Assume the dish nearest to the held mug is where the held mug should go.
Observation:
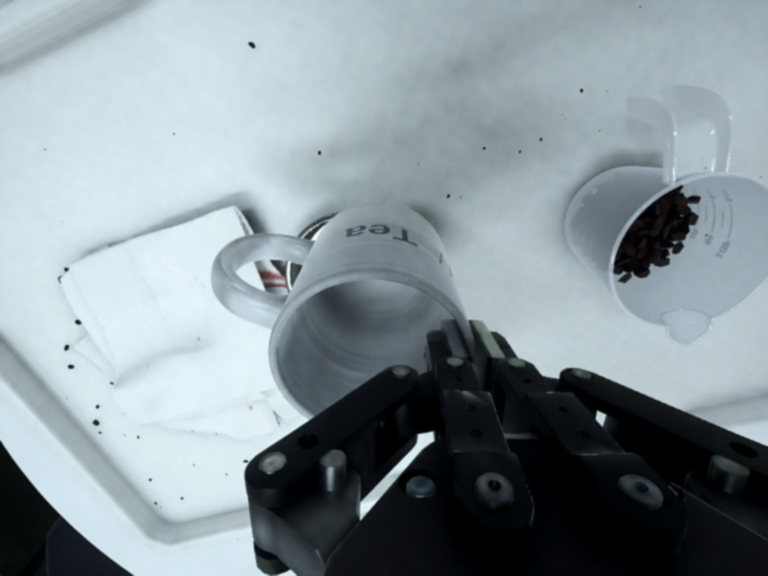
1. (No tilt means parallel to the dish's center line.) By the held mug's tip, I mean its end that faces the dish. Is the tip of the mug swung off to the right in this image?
No.
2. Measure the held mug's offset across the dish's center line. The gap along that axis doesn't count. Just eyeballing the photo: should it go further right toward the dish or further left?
It should go further left.
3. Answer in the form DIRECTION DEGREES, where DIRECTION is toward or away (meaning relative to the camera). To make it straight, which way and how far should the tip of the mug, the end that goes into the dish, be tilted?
away 3
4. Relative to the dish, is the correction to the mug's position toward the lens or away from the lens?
Away from the lens
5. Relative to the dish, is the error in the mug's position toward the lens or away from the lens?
Toward the lens
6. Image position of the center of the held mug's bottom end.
(378, 266)
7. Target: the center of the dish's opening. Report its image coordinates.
(354, 281)
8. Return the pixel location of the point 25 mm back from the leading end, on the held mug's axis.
(377, 285)
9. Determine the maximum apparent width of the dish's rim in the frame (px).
130
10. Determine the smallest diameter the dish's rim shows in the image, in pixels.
118
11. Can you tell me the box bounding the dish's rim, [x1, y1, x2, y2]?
[291, 217, 418, 336]
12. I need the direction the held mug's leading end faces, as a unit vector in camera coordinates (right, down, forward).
[0.02, -0.46, 0.89]
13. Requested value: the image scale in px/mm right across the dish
1.4
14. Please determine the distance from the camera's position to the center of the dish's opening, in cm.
26.9 cm
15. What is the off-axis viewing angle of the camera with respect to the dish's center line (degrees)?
24
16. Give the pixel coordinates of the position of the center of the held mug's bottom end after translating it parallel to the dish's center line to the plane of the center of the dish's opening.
(380, 252)
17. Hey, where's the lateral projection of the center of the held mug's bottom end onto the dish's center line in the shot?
(350, 297)
